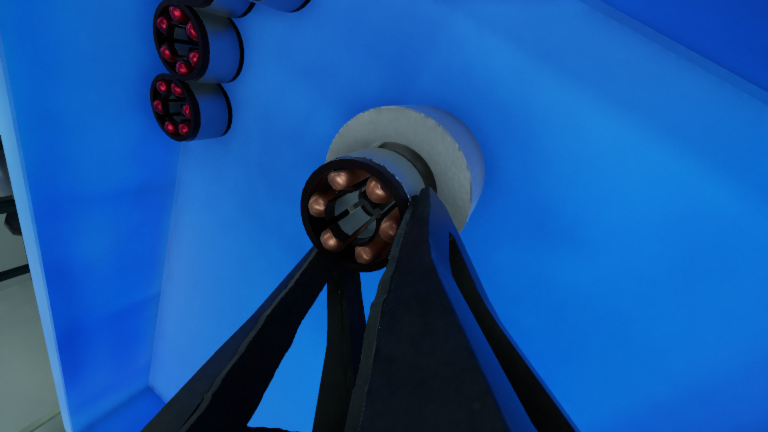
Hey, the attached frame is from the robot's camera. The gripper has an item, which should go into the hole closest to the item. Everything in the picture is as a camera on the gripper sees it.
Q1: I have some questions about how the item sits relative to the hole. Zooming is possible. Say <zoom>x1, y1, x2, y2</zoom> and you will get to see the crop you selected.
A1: <zoom>290, 80, 490, 280</zoom>
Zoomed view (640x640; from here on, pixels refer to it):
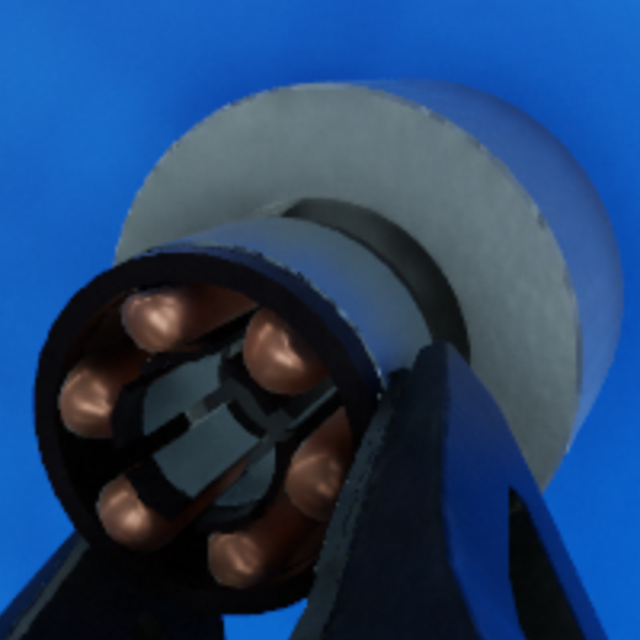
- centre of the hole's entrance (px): [319, 355]
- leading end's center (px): [291, 374]
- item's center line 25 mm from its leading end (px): [191, 448]
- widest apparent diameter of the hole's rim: 310 px
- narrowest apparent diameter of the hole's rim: 272 px
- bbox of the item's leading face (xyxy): [154, 217, 443, 515]
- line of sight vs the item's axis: 27°
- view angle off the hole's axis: 28°
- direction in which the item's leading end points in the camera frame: [0.35, -0.32, 0.88]
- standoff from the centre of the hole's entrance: 7 mm
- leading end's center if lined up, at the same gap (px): [293, 372]
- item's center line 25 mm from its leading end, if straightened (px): [173, 450]
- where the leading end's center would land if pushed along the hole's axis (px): [317, 356]
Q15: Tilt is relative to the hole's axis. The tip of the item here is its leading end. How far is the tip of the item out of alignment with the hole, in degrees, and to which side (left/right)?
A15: 4 degrees, left
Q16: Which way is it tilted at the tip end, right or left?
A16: left
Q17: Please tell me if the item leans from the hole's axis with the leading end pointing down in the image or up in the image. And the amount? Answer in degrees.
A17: down, 1°
